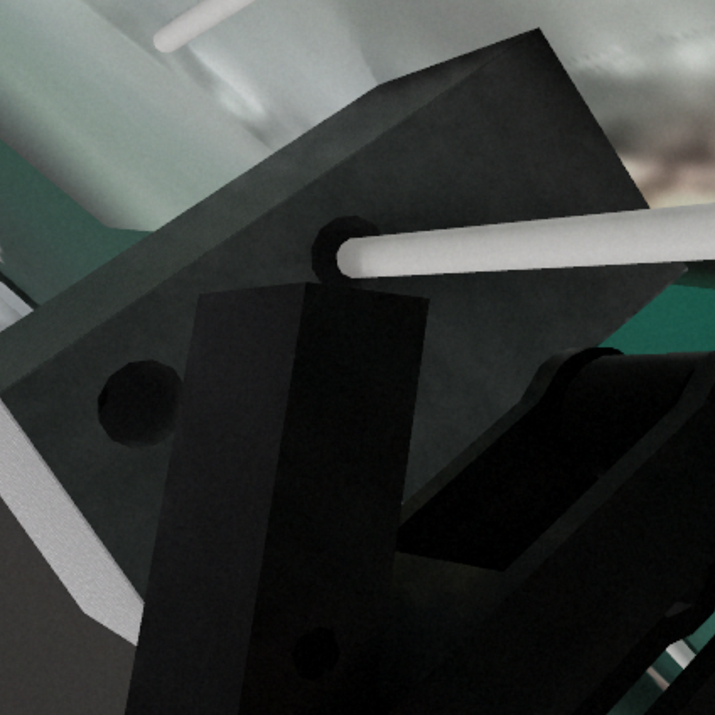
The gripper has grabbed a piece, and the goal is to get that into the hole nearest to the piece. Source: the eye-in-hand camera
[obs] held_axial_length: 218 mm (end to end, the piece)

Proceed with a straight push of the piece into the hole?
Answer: No. Swing the piece's rear end 3° toward the camera, pivoting on its leading end. Then push it straight in.
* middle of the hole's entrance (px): [349, 255]
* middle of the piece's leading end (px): [353, 258]
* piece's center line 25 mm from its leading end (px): [449, 250]
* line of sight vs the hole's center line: 19°
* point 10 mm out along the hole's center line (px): [380, 251]
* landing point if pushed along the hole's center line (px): [348, 258]
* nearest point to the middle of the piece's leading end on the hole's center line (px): [354, 254]
